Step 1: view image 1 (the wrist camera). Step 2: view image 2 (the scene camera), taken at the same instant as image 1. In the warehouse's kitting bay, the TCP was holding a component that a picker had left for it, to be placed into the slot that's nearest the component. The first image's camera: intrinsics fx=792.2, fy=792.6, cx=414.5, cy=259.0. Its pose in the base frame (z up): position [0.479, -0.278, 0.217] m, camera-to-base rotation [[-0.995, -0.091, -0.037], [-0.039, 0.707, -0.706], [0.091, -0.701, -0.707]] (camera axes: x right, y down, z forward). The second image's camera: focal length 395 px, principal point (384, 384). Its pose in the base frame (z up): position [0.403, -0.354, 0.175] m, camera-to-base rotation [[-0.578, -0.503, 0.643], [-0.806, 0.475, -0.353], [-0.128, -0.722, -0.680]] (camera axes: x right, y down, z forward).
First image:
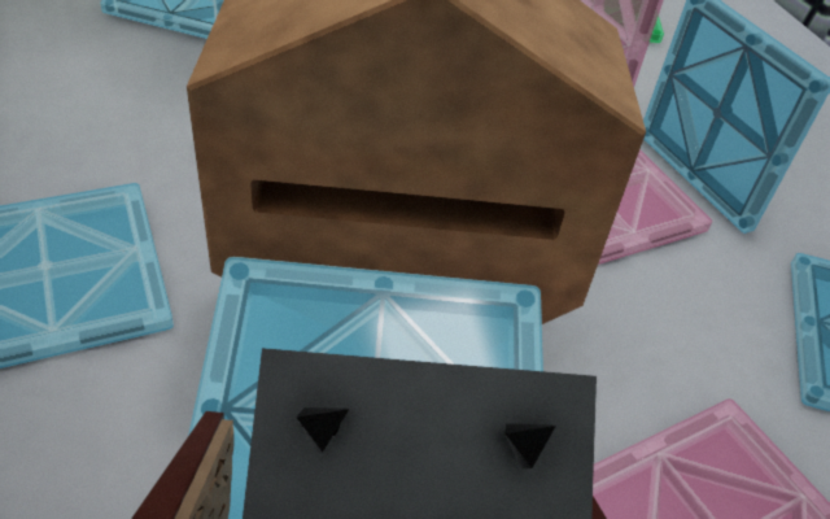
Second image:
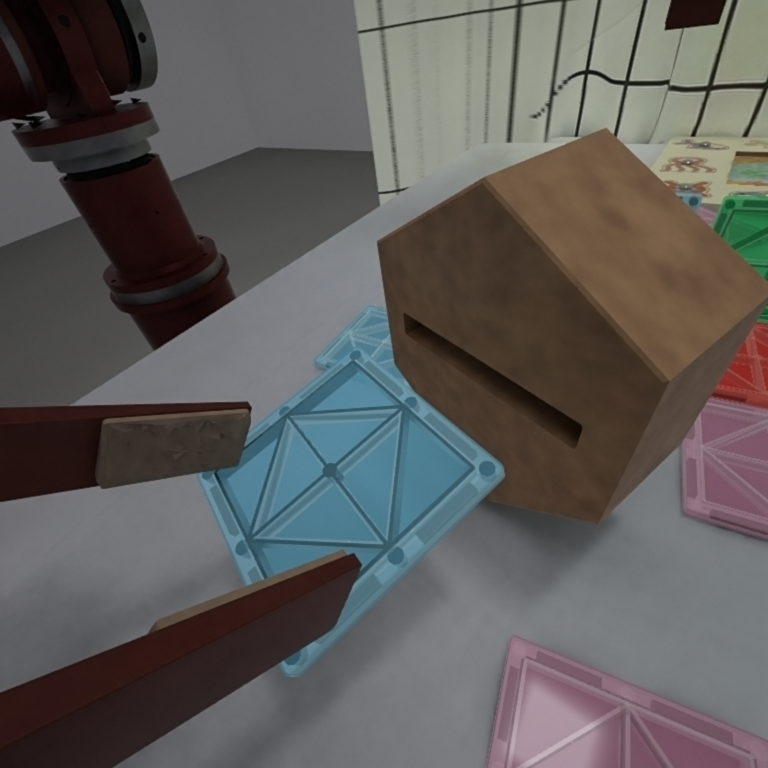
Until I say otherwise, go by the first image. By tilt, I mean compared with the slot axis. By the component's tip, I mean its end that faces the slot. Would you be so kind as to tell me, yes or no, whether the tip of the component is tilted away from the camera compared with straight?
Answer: No
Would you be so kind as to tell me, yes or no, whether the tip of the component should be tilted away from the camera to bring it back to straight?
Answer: Yes
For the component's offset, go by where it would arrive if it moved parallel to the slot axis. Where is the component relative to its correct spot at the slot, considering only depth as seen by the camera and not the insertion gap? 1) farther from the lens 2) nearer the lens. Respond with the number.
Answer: 1
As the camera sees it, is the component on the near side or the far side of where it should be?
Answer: the far side
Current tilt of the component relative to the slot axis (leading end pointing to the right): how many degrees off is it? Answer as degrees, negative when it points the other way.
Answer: 0
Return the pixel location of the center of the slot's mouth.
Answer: (407, 210)
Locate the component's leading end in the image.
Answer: (384, 276)
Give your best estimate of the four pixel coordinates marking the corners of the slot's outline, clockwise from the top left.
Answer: (250, 179), (566, 209), (556, 240), (252, 212)
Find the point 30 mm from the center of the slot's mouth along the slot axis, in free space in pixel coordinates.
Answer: (401, 297)
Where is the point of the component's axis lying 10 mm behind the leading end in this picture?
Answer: (381, 313)
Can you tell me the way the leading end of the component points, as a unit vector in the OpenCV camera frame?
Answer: [0.06, -0.85, 0.53]
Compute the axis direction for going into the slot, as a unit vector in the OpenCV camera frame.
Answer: [0.04, -0.71, 0.71]
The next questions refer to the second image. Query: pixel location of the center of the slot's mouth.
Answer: (475, 369)
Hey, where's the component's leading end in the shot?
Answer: (419, 399)
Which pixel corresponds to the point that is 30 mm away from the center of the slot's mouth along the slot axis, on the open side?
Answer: (406, 413)
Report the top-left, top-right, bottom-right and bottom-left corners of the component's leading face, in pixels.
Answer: (357, 344), (504, 465), (505, 474), (362, 354)
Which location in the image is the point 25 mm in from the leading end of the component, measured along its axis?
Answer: (363, 448)
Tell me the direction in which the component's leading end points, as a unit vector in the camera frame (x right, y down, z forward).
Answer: [0.75, -0.63, 0.19]
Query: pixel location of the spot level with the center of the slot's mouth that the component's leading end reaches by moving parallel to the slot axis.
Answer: (466, 370)
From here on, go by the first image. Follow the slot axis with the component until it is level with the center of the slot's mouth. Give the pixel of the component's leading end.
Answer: (389, 217)
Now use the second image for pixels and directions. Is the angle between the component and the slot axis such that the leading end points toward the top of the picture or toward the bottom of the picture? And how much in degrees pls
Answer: up, 8°
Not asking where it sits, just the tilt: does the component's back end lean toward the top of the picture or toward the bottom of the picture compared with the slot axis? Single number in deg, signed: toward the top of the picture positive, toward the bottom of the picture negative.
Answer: -8
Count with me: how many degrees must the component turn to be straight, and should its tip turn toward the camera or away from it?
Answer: 10 degrees, away from the camera.
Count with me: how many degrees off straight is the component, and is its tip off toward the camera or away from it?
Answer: 10 degrees, toward the camera.
